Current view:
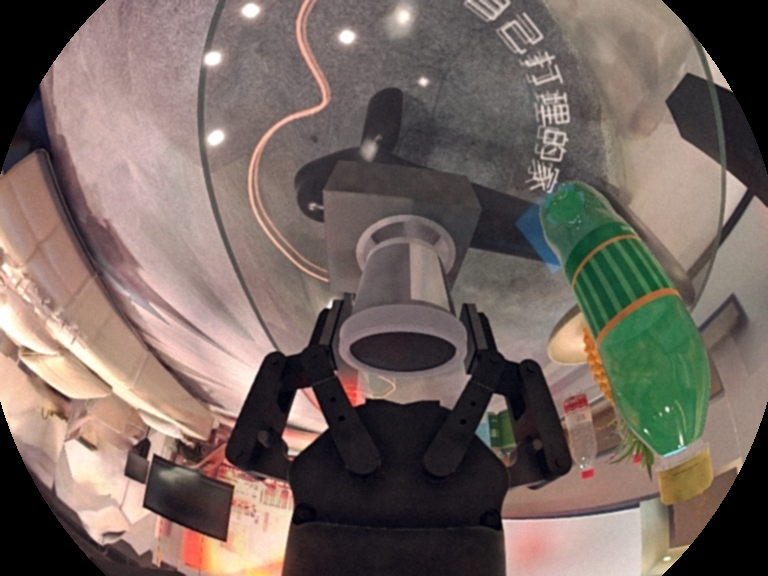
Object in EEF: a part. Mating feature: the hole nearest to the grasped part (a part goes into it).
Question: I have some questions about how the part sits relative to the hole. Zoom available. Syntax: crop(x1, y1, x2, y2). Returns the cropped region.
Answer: crop(290, 200, 510, 420)
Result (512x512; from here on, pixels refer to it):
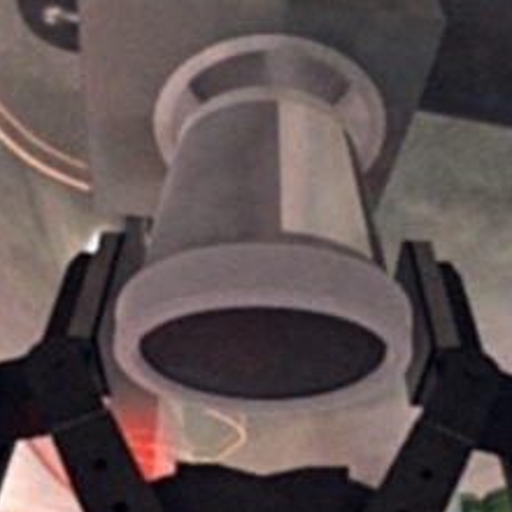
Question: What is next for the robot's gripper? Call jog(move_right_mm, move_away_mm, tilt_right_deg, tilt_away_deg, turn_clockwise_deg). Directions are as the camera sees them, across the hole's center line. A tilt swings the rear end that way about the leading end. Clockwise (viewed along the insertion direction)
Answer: jog(0.9, 0.1, 0, -4, 0)
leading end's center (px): (266, 148)
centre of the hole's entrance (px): (269, 132)
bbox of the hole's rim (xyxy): [170, 50, 369, 200]
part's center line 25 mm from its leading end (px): (265, 216)
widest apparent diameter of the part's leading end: 173 px
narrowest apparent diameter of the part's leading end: 118 px
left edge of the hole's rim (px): (170, 133)
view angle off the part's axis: 47°
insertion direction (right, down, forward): [0.05, -0.74, 0.67]
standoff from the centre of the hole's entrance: 7.0 mm
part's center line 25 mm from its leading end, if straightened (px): (266, 212)
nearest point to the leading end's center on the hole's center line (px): (269, 148)
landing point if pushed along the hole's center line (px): (266, 132)
